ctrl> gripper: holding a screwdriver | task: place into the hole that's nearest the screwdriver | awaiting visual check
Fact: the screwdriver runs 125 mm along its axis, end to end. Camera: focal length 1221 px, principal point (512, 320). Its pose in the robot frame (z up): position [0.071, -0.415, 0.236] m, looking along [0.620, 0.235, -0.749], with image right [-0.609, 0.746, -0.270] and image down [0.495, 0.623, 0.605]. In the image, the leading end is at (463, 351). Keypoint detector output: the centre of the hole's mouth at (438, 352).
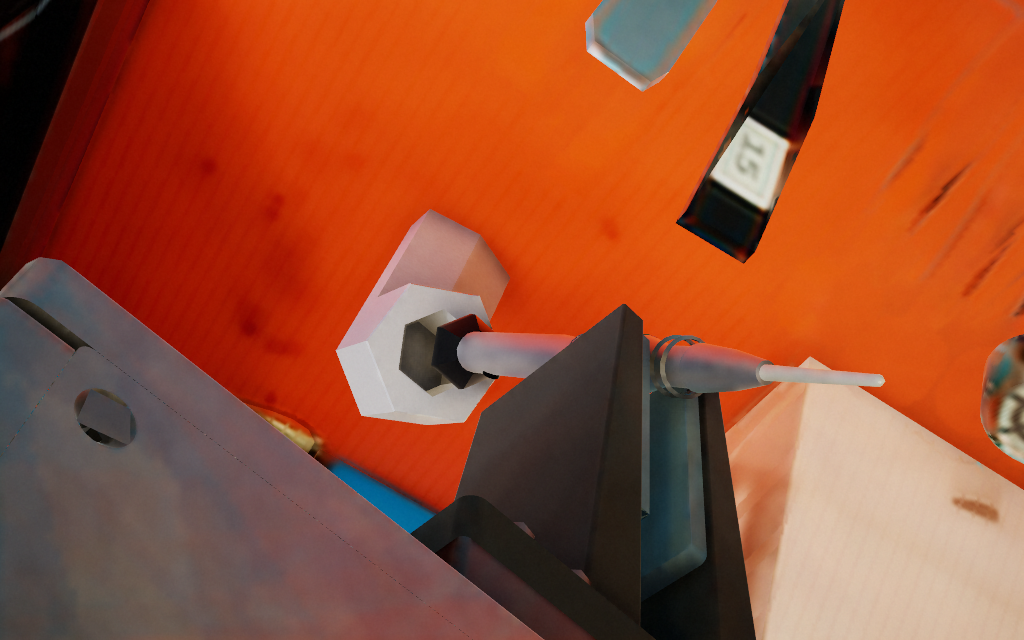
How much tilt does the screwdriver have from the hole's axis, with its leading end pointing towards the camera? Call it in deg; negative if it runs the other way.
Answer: 1
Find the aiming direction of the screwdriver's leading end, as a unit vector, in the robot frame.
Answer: [0.81, -0.09, -0.57]
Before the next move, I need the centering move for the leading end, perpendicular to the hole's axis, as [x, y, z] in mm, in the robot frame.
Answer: [1.5, -3.5, 2.4]
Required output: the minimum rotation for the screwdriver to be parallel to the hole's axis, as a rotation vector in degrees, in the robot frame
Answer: [3, -3, 5]
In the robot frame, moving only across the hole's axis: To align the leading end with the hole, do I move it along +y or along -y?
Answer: -y
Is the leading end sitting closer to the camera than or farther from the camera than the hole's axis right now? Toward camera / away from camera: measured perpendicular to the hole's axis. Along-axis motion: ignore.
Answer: farther
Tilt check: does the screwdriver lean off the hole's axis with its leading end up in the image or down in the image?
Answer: up
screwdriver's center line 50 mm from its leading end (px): (575, 359)
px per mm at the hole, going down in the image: 4.9
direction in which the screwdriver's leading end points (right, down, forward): [-0.41, 0.00, 0.91]
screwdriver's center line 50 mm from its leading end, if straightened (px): (564, 327)
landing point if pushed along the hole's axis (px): (458, 352)
